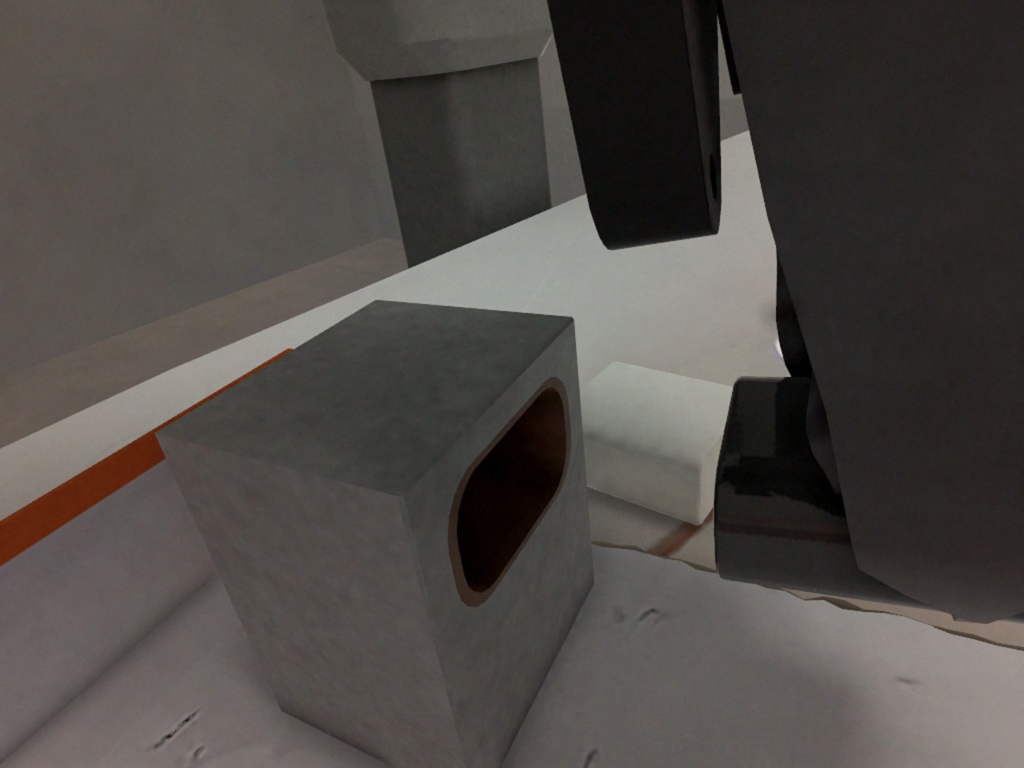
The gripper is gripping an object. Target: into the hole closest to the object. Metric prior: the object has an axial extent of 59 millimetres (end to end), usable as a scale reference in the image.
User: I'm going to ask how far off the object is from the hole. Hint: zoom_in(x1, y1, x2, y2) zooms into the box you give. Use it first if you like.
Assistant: zoom_in(300, 180, 850, 730)
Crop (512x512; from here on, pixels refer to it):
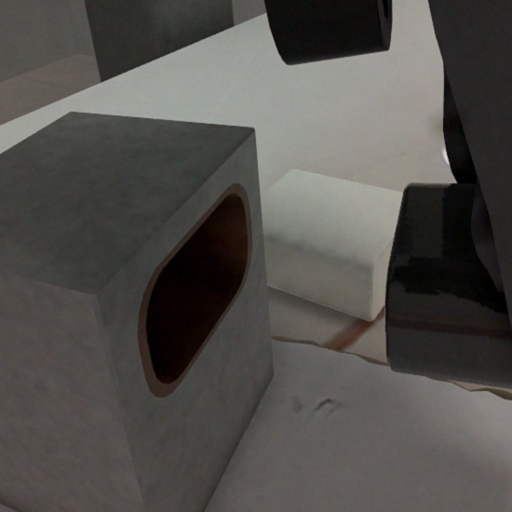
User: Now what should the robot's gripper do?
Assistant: Tilt the object's back end 6.1 deg down in the image, pivoting on its leading end. Move the object 8.9 mm down in the image and 4.1 mm towards the camera. Then slide it straight in.
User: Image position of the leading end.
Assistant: (397, 269)
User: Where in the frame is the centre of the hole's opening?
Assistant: (204, 282)
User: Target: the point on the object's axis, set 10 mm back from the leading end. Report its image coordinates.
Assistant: (462, 274)
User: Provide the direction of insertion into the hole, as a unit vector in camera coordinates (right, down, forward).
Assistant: [-0.88, -0.13, 0.45]
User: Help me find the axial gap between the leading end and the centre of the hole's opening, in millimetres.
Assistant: 32.4 mm
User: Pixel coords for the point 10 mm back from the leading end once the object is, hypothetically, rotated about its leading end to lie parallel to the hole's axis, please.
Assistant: (462, 280)
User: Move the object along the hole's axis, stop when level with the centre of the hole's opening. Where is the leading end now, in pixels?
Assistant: (223, 237)
